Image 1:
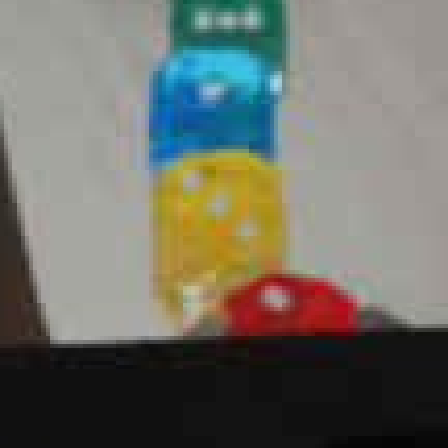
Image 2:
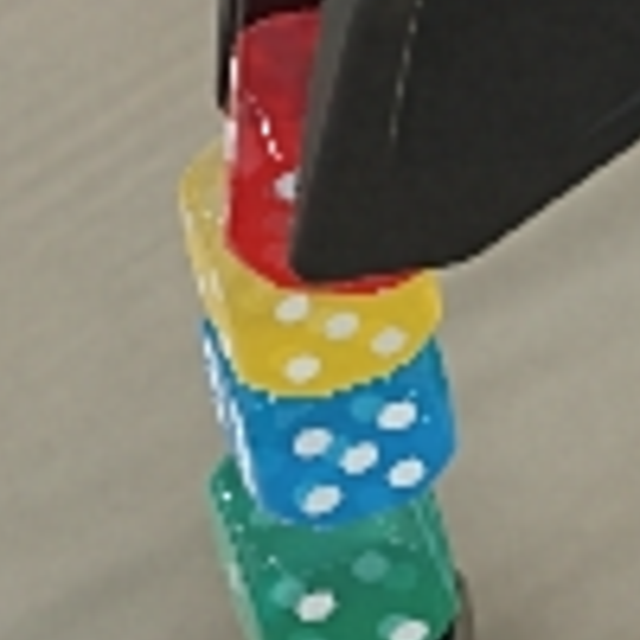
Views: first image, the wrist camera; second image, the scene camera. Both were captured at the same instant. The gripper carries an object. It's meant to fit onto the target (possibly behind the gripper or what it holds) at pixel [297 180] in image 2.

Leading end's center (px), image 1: x=284, y=319
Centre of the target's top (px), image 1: x=221, y=305
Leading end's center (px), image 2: x=328, y=226
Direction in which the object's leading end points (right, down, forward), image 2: [-0.15, 0.75, 0.65]
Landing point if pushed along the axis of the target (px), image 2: x=332, y=247
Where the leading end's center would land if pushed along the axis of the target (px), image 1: x=283, y=300

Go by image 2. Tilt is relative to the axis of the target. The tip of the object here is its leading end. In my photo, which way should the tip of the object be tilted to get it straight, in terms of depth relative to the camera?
Away from the camera

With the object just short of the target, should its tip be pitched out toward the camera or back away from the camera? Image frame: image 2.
Back away from the camera

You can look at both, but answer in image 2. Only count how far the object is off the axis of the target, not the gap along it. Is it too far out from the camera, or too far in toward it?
Too far in toward the camera, 6.3 mm.

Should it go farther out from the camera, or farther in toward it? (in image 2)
Farther out from the camera, 6.3 mm.

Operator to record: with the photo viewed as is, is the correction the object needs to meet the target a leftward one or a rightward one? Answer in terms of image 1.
Leftward

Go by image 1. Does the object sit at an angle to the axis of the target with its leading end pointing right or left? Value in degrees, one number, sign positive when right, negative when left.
0.9
